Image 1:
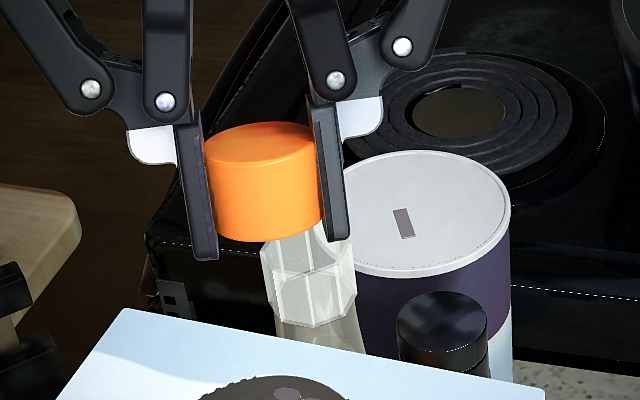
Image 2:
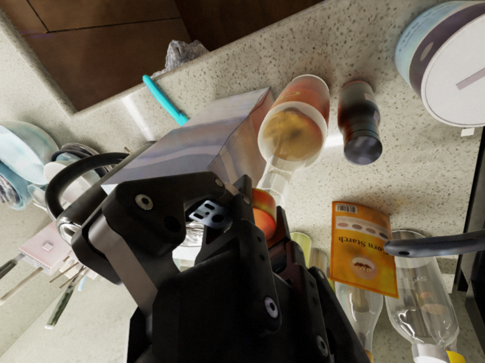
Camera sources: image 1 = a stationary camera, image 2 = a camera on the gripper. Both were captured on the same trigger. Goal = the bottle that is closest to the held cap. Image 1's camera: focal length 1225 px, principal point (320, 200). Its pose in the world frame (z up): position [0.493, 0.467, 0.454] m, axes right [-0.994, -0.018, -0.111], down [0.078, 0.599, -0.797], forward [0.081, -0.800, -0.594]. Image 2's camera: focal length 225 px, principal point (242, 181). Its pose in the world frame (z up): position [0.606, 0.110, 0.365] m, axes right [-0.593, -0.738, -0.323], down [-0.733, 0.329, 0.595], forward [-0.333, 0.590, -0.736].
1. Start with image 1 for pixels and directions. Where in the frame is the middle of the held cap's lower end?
(269, 218)
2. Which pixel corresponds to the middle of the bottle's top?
(305, 247)
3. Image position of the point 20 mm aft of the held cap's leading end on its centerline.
(259, 150)
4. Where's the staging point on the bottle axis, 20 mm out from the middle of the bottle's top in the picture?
(296, 189)
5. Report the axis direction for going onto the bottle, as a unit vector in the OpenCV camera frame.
[0.11, 0.80, 0.59]
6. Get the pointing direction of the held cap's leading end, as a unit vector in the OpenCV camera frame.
[0.11, 0.91, 0.39]
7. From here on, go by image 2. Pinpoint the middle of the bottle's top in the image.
(268, 200)
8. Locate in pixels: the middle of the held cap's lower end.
(254, 205)
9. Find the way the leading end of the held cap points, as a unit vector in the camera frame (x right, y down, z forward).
[0.15, -0.50, 0.85]
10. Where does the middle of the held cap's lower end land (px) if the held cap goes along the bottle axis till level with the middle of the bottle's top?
(259, 193)
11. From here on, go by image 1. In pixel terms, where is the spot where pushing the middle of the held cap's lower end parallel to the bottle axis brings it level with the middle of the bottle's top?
(275, 256)
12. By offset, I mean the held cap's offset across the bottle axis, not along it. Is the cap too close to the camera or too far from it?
Too close
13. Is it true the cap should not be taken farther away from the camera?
No
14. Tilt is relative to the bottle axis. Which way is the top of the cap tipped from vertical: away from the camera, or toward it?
away
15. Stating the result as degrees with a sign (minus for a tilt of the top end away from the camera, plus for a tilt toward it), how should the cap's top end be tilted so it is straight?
+13°
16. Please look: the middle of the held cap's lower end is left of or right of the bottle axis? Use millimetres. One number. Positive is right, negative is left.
-8.5
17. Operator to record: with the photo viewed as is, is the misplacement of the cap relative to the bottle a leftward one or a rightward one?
Leftward
